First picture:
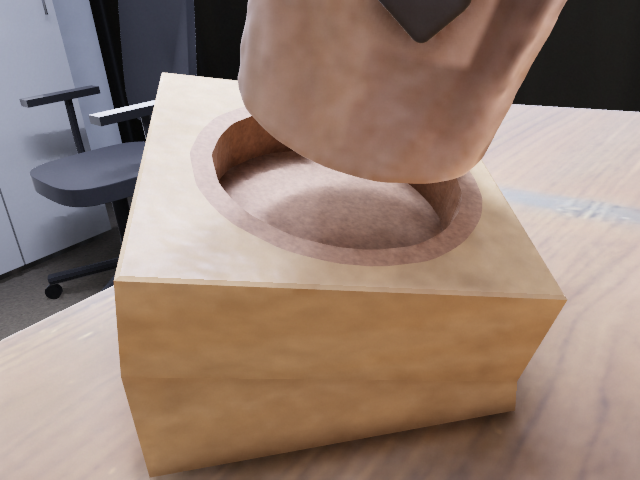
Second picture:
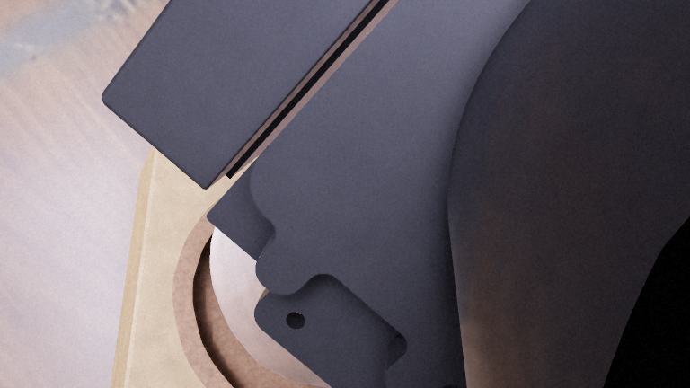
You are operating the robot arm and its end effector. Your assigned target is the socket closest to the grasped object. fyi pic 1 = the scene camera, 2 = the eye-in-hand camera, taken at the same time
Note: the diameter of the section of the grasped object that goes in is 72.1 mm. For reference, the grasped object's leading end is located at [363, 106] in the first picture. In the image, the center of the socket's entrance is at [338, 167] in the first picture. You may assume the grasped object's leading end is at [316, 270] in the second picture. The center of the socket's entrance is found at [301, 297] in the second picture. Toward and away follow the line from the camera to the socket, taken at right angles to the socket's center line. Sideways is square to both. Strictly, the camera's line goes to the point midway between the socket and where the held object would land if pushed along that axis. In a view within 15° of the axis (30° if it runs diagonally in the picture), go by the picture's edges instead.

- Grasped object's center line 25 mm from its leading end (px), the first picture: [391, 20]
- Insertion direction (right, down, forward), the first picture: [-0.17, 0.77, 0.62]
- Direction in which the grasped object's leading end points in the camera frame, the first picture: [-0.24, 0.71, 0.67]
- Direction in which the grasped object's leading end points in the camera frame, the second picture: [-0.52, 0.41, 0.75]
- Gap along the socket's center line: 19 mm
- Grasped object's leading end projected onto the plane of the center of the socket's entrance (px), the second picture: [293, 285]
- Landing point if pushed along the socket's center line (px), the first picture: [350, 163]

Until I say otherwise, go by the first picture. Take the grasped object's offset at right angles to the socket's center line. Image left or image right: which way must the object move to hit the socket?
Image left

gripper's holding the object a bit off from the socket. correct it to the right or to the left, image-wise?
to the left

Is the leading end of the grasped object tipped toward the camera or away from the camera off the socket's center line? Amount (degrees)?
Away, 3°

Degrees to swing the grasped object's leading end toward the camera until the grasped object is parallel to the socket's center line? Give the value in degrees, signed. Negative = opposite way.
3

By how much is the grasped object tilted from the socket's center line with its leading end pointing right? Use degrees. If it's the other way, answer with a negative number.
-5

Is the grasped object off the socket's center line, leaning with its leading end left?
Yes

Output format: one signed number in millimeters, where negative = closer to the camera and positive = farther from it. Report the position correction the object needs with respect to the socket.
-4
